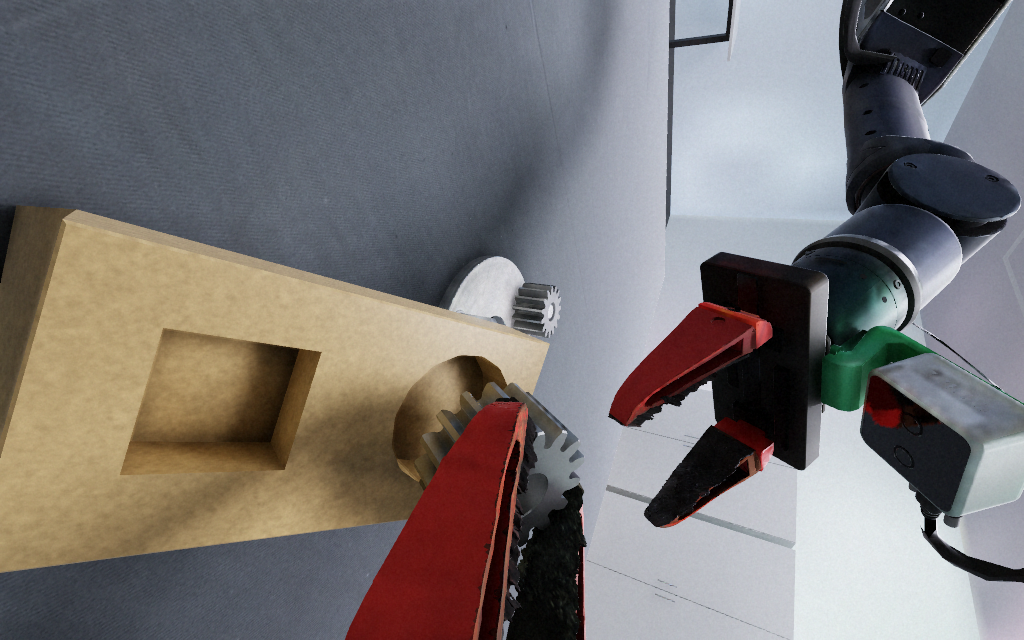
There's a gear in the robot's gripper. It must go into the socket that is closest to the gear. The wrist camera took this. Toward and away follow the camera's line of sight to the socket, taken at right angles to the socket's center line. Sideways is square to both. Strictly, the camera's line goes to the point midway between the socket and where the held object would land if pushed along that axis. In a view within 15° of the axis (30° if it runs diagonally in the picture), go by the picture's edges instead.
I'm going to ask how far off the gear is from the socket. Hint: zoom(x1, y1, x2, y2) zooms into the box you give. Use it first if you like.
zoom(310, 360, 590, 640)
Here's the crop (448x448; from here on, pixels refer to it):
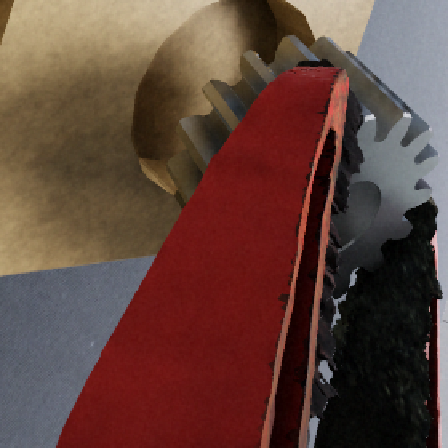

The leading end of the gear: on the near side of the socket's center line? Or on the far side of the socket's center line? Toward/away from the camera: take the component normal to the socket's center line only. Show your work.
Leading end at (270, 128), socket at (233, 95)
Gap along the axis ≈ 9.3 mm
Pushed straight in, it lands at (243, 107)
Its miss has a component of 15.0 px to the far side
Scale that way ≈ 3.59 px/mm
Offset = 15.0 / 3.59 = 4.2 mm
=> far side

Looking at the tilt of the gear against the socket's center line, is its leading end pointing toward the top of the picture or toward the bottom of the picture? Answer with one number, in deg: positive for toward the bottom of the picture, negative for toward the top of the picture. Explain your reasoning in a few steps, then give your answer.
Leading end at (270, 128)
20 mm back along its center line: (327, 199)
If it were straight, that would be at (338, 180)
The difference has a component of 22.2 px toward the bottom of the picture
At about 6.04 px/mm, that's 22.2 / 6.04 = 3.7 mm
Its back end leans asin(3.7 / 20) = 11° that way, so its leading end points toward the top of the picture
=> -11

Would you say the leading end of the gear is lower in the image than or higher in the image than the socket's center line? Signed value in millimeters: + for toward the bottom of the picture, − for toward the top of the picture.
0.6
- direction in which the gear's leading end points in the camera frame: [-0.54, -0.42, 0.73]
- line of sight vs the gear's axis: 51°
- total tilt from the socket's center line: 11°
